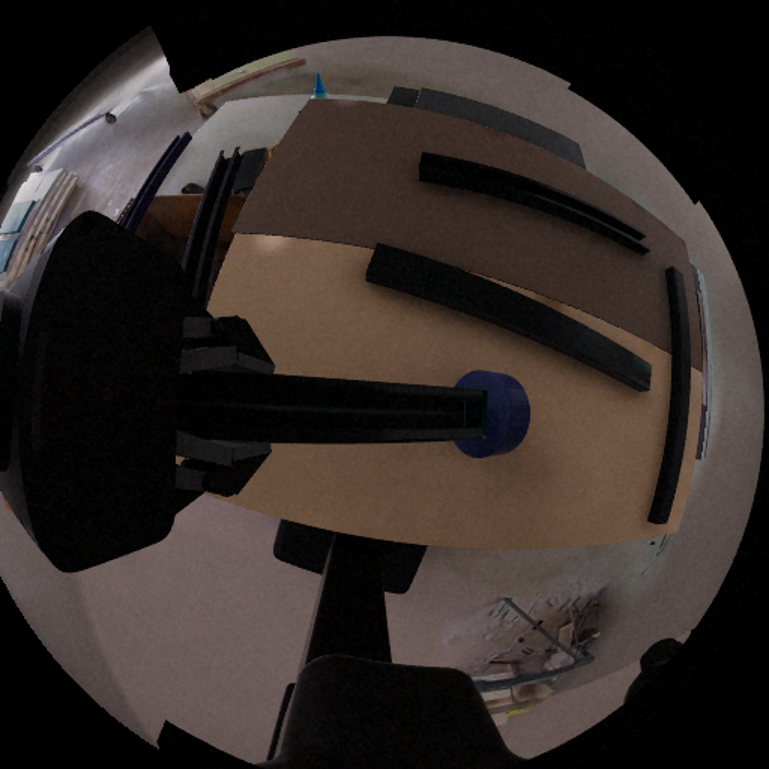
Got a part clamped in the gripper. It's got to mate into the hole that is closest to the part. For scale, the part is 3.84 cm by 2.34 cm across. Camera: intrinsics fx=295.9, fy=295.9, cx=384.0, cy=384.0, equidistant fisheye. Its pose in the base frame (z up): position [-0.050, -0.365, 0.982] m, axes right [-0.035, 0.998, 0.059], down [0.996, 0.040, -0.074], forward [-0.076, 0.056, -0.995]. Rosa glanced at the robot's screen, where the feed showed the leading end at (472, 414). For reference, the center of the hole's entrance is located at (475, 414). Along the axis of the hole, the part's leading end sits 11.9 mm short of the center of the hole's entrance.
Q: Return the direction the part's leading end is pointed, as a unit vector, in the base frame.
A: [0.00, 0.93, -0.37]

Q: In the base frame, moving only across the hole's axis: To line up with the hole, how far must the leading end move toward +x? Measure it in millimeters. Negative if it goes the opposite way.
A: -0.3

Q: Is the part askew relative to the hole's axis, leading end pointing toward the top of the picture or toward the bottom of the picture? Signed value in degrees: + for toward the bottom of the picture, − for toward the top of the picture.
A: 0

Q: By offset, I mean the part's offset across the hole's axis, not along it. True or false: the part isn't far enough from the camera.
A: True

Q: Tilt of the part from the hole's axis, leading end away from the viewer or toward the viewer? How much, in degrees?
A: 5 degrees toward

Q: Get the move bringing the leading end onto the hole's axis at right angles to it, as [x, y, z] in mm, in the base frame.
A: [-0.3, -3.4, -6.8]

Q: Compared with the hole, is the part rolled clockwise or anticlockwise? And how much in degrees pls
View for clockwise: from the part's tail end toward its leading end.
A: 2 degrees anticlockwise
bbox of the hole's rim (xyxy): [464, 390, 487, 438]
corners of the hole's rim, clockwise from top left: (465, 390), (487, 390), (485, 438), (464, 436)
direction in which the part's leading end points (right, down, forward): [0.91, 0.06, 0.42]
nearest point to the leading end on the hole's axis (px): (466, 414)
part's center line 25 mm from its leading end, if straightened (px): (450, 414)
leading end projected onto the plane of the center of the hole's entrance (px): (482, 414)
